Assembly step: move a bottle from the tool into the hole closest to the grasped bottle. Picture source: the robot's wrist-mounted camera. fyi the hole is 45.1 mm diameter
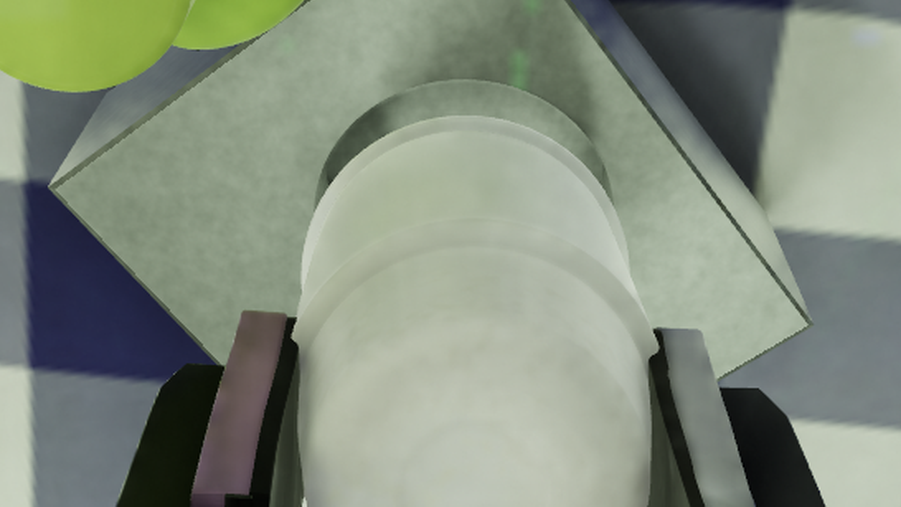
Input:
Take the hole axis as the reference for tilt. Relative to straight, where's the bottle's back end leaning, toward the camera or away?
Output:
It's leaning toward the camera.
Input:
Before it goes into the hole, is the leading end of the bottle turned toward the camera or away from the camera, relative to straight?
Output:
away
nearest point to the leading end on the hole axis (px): (463, 289)
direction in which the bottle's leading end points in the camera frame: [0.02, -0.18, 0.98]
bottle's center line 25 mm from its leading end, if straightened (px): (464, 378)
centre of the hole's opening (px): (463, 219)
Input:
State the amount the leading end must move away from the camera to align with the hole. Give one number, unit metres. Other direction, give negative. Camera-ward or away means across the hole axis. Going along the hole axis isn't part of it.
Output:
0.0022
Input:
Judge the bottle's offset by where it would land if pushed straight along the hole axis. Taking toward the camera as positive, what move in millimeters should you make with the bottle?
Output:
-2.2 mm
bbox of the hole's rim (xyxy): [314, 80, 613, 345]
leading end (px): (464, 275)
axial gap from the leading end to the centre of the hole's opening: 0.0209 m
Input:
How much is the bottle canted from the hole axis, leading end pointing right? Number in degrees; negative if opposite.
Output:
-0.9
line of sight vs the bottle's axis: 15.7°
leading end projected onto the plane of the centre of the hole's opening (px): (465, 206)
